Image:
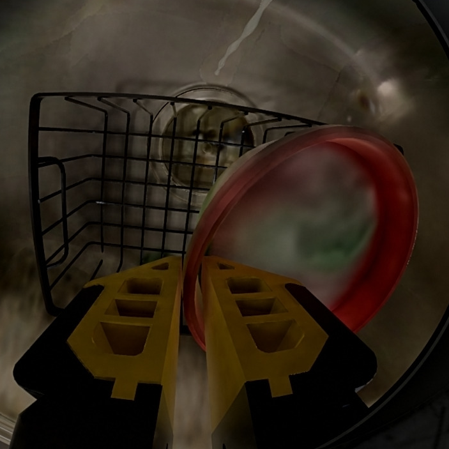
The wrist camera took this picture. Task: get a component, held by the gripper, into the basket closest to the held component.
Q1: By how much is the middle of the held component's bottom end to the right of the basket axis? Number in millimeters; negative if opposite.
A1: 26.1
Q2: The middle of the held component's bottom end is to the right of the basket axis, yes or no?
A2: Yes
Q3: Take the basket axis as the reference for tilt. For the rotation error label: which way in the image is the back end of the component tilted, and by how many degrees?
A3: Right, 3°
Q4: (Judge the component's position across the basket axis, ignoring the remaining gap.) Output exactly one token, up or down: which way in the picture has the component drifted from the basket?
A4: up
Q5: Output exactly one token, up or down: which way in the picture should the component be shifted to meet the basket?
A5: down
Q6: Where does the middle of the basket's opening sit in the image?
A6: x=226, y=237
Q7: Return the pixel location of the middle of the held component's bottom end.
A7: x=288, y=233
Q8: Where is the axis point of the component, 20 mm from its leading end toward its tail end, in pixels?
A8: x=306, y=251
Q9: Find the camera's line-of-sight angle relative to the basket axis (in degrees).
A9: 27°
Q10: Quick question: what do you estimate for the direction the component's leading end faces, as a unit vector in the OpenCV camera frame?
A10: [-0.07, -0.30, 0.95]
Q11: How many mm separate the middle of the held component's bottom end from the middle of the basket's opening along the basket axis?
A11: 35.7 mm
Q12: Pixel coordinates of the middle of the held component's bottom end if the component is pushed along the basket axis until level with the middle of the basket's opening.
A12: x=266, y=211
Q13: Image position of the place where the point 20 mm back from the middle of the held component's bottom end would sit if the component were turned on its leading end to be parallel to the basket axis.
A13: x=304, y=250
